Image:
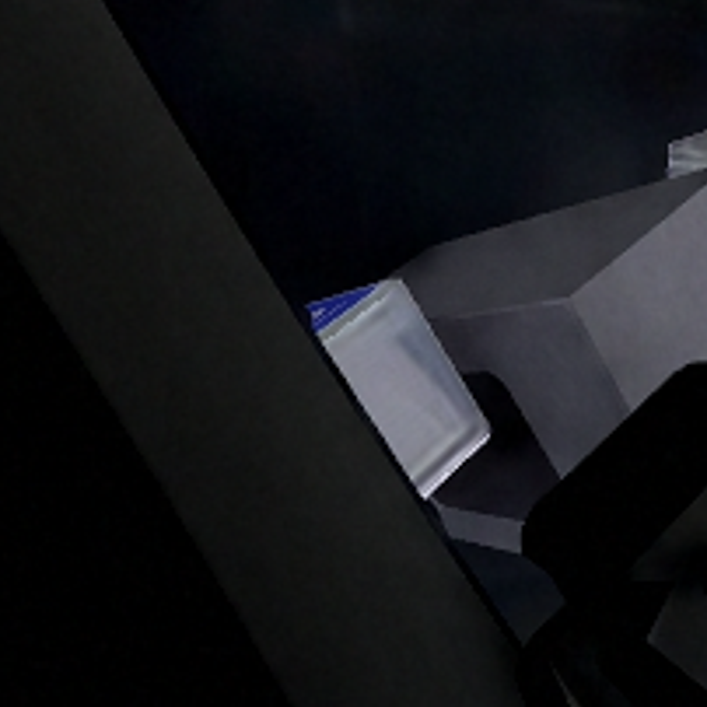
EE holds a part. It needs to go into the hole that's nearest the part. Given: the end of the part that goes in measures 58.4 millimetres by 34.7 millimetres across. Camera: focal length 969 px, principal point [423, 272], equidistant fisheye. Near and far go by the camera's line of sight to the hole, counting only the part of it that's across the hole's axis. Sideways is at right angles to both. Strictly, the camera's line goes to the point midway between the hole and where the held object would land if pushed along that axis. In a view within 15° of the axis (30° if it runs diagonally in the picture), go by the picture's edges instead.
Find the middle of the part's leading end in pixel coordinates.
[377, 363]
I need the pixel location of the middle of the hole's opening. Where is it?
[462, 448]
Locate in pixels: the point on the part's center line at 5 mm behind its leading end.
[360, 377]
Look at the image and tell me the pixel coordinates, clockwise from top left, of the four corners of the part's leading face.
[279, 311], [405, 273], [497, 425], [357, 432]
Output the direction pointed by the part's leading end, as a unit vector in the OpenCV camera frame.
[0.67, -0.51, 0.54]
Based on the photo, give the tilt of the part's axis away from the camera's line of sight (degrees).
63°
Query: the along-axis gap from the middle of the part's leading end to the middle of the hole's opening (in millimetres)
4.8 mm
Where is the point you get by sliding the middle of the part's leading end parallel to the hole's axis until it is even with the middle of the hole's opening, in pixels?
[395, 350]
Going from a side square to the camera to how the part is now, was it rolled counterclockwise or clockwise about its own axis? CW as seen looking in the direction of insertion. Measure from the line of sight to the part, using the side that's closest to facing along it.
Clockwise
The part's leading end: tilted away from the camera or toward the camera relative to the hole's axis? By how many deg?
Away, 5°
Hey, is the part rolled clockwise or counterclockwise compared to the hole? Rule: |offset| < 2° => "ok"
ok
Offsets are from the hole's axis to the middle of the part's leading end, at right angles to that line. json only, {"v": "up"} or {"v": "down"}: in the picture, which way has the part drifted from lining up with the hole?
{"v": "up"}
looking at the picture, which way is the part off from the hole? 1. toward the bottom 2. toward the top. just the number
2
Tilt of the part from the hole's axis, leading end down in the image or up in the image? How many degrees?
Up, 3°
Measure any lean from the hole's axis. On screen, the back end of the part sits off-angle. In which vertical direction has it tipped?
Down
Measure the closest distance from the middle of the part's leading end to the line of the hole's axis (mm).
24.7 mm
